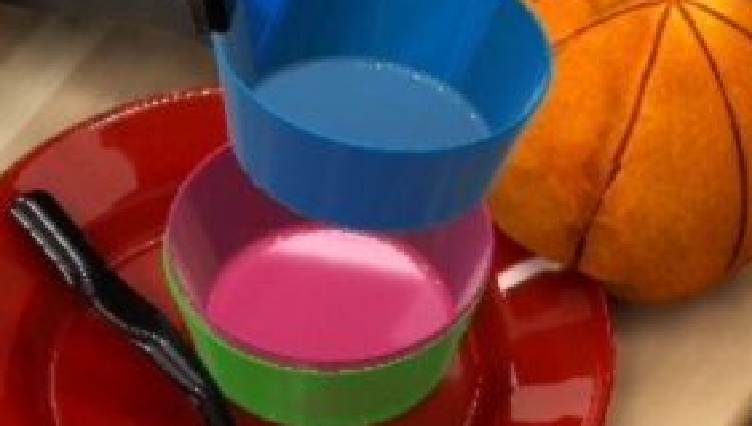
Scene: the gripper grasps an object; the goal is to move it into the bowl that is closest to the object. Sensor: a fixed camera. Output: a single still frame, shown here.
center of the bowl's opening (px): [330, 237]
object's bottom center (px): [363, 147]
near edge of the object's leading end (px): [365, 235]
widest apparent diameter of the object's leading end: 267 px
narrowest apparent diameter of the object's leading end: 168 px
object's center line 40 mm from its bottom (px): [379, 59]
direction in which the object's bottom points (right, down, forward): [-0.11, 0.77, 0.63]
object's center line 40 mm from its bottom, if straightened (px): [364, 69]
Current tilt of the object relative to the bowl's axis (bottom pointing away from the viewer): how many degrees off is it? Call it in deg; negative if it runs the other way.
-8.0
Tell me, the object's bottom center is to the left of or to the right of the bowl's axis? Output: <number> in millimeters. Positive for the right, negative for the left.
11.5
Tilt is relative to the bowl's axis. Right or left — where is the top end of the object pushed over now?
It is pushed over to the right.
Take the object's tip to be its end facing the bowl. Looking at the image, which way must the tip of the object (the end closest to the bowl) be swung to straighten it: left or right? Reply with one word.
right
